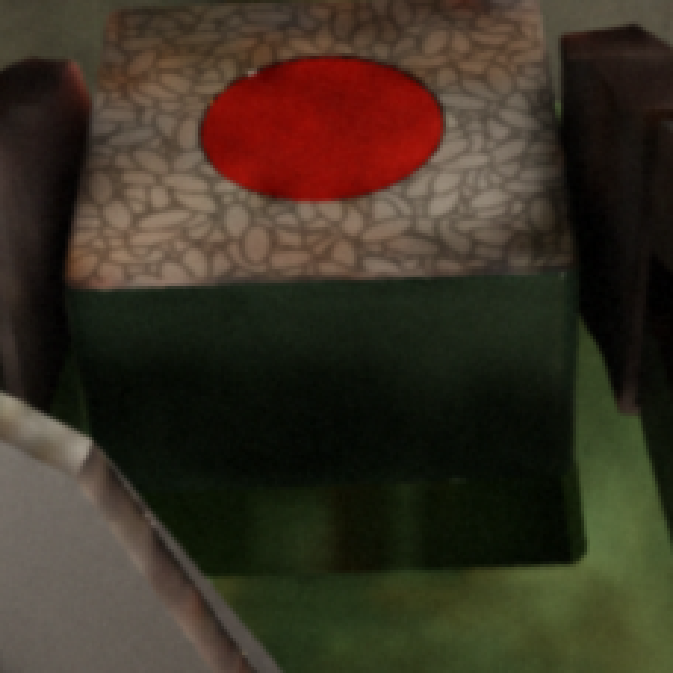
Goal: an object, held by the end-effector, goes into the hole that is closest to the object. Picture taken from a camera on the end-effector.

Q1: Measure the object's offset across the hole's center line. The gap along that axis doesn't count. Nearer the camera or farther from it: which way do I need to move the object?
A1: Nearer the camera.
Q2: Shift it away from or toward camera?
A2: Toward
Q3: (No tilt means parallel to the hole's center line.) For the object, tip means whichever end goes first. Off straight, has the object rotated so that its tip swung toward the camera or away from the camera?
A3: Toward the camera
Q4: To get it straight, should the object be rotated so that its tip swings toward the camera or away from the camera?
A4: Away from the camera
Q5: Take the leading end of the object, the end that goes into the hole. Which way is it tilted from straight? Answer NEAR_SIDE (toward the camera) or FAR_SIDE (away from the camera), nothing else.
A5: NEAR_SIDE
